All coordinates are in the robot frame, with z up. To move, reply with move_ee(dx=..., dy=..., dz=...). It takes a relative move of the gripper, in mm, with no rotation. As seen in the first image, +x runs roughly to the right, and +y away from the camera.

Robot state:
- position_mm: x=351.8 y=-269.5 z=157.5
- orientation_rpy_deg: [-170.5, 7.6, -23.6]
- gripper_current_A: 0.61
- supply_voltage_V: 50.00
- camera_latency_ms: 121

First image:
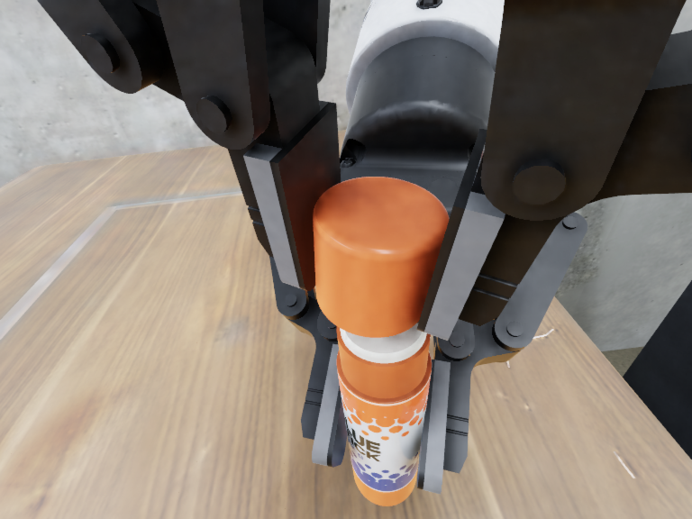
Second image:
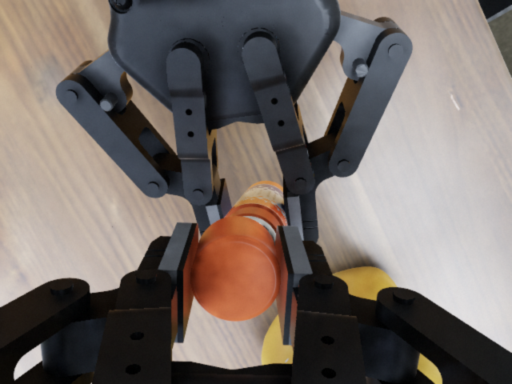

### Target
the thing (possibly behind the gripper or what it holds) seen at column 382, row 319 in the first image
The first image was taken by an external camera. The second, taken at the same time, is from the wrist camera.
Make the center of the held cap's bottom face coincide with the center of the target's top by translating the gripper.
move_ee(dx=2.4, dy=-1.1, dz=-9.5)
